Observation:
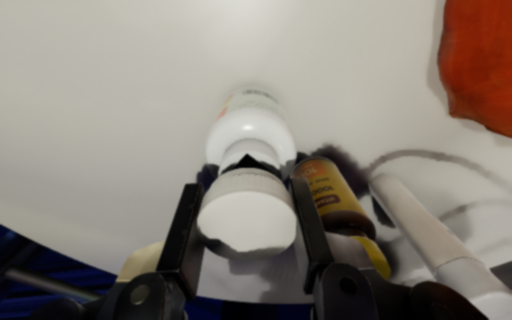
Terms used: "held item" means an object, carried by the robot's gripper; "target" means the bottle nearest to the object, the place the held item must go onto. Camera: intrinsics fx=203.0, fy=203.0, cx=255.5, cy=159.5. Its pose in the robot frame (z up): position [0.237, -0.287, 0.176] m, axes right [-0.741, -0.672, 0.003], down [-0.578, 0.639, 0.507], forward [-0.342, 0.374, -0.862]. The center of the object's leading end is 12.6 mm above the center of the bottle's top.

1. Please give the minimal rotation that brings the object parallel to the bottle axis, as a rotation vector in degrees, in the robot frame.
[0, 2, 0]

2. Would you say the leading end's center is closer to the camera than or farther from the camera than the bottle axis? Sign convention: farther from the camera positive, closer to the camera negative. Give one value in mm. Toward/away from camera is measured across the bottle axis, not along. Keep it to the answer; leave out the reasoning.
3.2

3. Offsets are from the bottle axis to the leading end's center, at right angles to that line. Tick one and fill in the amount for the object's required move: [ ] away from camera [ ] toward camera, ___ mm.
Toward camera, 3.2 mm

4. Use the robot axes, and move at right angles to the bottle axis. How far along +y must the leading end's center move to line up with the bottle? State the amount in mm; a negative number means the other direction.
-2.7

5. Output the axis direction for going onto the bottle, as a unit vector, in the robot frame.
[0.00, 0.00, -1.00]

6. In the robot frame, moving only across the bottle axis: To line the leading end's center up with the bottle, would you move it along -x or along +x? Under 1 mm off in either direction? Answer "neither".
+x
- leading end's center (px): (247, 201)
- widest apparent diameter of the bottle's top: 64 px
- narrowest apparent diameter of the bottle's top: 52 px
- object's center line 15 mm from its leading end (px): (247, 227)
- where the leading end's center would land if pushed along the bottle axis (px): (248, 184)
